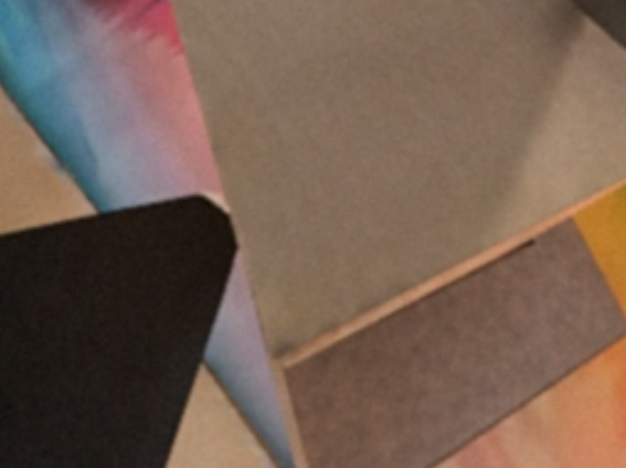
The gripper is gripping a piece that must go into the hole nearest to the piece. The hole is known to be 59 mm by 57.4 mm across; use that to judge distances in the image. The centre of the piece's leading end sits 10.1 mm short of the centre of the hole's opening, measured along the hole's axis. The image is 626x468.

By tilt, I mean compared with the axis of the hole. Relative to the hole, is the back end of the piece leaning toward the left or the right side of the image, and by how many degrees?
Toward the left side, 7 degrees
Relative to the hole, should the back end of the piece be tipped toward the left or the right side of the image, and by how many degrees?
Toward the right side, 7 degrees
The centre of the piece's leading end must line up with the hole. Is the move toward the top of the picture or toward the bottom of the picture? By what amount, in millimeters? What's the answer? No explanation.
up, 3.8 mm
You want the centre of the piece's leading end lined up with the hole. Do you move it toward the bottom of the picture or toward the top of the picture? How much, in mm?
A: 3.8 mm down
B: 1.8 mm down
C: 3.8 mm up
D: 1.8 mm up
C
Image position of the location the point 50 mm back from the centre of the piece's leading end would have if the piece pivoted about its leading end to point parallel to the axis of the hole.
[442, 91]
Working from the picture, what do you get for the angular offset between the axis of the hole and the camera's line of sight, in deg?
24°
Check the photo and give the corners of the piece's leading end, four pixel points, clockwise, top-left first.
[211, 118], [417, 54], [524, 242], [284, 368]
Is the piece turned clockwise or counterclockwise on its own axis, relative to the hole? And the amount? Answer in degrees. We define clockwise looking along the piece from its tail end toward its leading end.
counterclockwise, 1°
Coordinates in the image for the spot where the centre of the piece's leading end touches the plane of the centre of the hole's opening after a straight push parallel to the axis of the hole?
[355, 189]
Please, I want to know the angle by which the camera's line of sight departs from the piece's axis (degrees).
20°
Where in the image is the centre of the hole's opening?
[401, 178]
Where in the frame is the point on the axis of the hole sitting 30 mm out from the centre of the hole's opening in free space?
[443, 141]
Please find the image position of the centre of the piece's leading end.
[364, 178]
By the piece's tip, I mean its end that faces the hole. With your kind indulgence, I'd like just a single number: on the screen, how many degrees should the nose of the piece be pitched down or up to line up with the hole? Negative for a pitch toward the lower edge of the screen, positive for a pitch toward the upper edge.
+4°
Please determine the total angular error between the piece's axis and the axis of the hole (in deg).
8°
